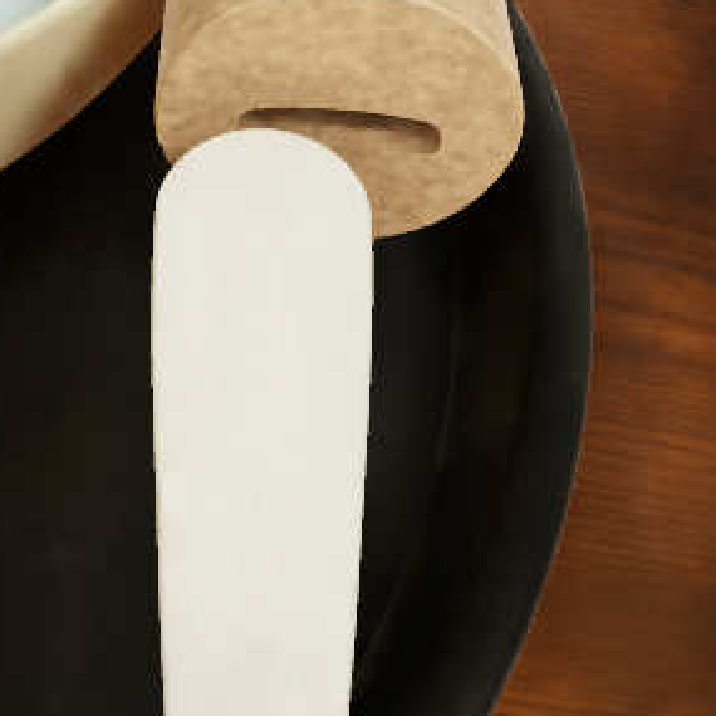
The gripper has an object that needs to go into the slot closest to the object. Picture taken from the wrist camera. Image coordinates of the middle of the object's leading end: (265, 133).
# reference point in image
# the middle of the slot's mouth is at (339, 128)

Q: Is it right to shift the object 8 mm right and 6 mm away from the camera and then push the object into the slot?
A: No. Tilt the object's back end 6° towards the camera, pivoting on its leading end. Then make that move, and push it straight in.
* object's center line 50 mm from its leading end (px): (257, 570)
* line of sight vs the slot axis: 45°
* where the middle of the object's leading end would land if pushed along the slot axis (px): (265, 93)
